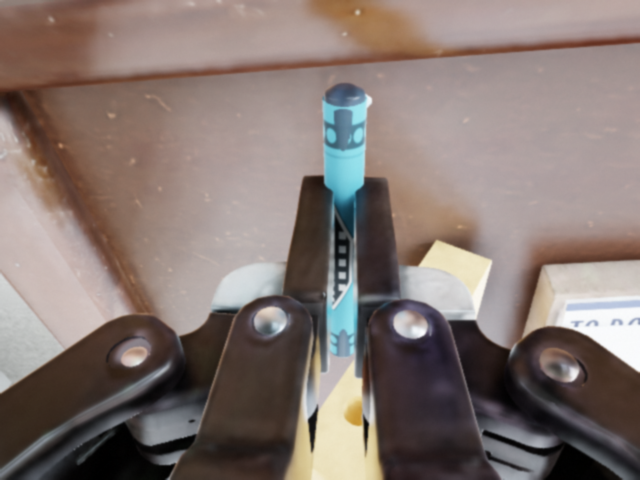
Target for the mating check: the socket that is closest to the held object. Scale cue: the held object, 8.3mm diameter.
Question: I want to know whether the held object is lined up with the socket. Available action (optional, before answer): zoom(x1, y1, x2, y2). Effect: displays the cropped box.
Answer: zoom(200, 240, 440, 480)
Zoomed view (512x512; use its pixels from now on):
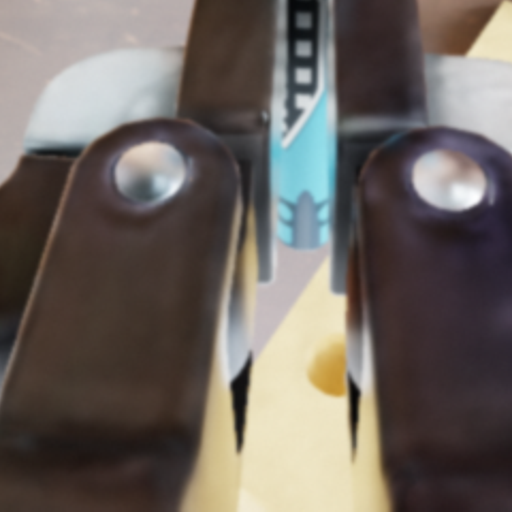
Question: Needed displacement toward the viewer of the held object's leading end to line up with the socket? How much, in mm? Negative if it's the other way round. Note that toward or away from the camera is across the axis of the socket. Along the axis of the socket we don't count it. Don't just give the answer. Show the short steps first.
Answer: Leading end at [304, 234], socket at [337, 364]
Gap along the axis ≈ 29.3 mm
Pushed straight in, it lands at [308, 343]
Its miss has a component of 20.8 px away from the viewer
Scale that way ≈ 6.2 px/mm
Offset = 20.8 / 6.2 = 3.4 mm
Answer: 3.4
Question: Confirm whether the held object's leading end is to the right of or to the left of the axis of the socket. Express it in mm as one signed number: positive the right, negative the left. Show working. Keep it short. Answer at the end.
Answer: Leading end at [304, 234], socket at [337, 364]
Gap along the axis ≈ 29.3 mm
Pushed straight in, it lands at [308, 343]
Its miss has a component of 28.6 px to the left
Scale that way ≈ 6.6 px/mm
Offset = 28.6 / 6.6 = 4.3 mm
Answer: -4.3
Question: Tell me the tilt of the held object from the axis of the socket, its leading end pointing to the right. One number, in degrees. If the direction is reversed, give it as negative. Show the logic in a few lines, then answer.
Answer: Leading end at [304, 234]
30 mm back along its center line: [305, 69]
If it were straight, that would be at [298, 83]
The difference has a component of 7.7 px to the right
At about 8.8 px/mm, that's 7.7 / 8.8 = 0.9 mm
Its tail end leans asin(0.9 / 30) = 2° that way, so its leading end points to the left
Answer: -2
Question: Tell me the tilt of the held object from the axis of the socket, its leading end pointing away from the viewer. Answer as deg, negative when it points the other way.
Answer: -4
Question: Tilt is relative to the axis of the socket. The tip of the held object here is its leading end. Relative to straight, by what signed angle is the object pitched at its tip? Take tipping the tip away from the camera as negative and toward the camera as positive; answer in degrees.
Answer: +4°
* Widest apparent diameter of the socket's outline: 67 px
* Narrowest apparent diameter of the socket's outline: 63 px
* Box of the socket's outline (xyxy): [304, 333, 371, 396]
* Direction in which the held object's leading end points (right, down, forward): [0.02, 0.78, 0.63]
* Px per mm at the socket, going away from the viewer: 6.3
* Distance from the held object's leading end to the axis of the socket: 5.5 mm
